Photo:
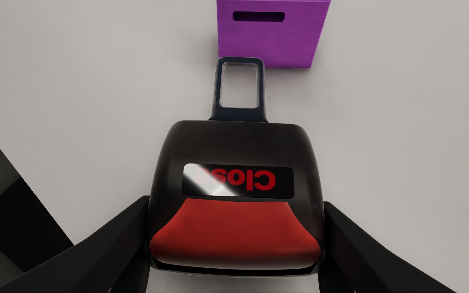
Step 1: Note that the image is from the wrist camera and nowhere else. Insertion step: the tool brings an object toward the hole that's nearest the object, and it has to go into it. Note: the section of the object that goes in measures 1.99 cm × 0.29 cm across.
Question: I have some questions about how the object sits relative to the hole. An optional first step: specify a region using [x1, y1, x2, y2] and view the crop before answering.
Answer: [130, 0, 390, 260]
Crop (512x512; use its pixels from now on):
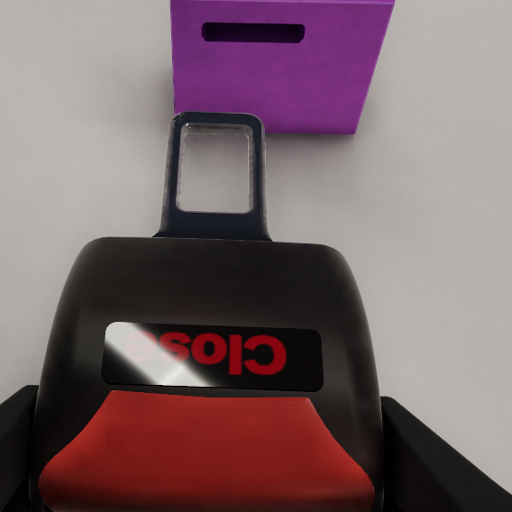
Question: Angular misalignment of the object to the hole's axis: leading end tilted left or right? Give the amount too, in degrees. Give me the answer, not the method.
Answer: right, 1°
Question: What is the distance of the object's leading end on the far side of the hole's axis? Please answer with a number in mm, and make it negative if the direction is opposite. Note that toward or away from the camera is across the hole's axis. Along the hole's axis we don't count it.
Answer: 4
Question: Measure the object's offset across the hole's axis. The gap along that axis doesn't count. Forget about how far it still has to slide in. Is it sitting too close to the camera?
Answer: No
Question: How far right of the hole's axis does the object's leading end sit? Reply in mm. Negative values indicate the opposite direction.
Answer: -8
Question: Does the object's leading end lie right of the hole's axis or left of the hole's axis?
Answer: left
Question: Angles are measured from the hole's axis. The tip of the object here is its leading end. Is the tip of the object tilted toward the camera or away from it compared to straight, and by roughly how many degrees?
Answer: Away from the camera, 9°
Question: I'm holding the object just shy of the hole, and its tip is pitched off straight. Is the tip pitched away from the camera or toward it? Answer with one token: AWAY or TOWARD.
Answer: AWAY
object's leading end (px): [217, 115]
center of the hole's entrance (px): [253, 32]
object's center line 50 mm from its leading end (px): [211, 312]
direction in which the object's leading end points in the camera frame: [0.03, -0.81, 0.58]
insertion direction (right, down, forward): [0.01, -0.89, 0.45]
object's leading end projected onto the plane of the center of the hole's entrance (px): [217, 47]
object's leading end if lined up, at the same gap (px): [254, 102]
